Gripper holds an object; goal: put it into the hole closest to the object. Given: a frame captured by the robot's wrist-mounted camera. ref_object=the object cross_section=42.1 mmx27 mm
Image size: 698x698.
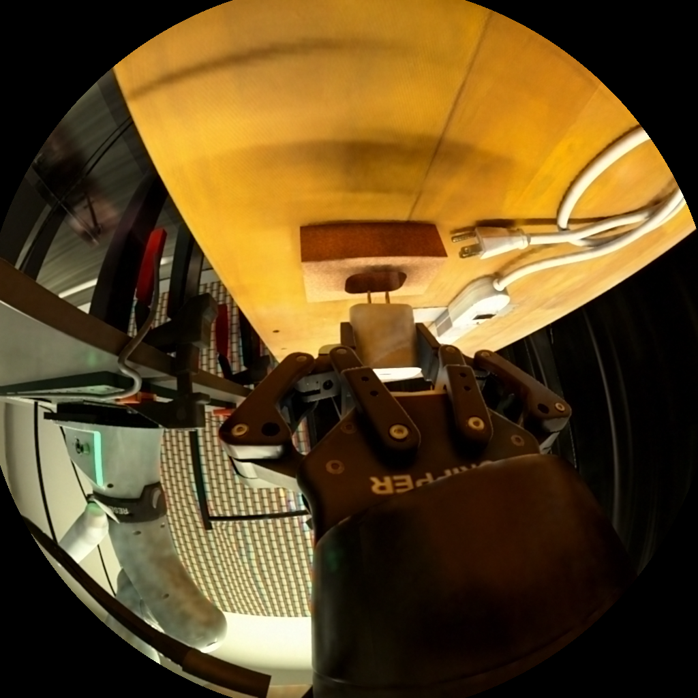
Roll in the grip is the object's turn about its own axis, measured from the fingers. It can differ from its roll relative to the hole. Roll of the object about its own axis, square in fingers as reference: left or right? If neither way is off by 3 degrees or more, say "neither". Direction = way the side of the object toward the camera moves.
neither
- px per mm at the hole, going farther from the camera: 0.7
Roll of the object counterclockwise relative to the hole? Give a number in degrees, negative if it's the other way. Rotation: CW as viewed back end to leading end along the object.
0
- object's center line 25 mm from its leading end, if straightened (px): x=384, y=325
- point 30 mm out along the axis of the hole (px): x=383, y=322
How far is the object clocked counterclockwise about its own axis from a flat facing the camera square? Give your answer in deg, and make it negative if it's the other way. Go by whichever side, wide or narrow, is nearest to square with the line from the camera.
-13
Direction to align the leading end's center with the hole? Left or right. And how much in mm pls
0 mm
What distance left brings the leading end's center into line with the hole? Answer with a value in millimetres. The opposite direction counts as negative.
0
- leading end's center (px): x=377, y=292
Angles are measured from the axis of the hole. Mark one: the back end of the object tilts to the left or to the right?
left
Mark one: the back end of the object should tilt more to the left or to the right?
right
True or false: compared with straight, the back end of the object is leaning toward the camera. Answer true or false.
true
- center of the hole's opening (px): x=375, y=283
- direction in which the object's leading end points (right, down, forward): [-0.04, -0.95, 0.31]
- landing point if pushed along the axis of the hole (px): x=375, y=282
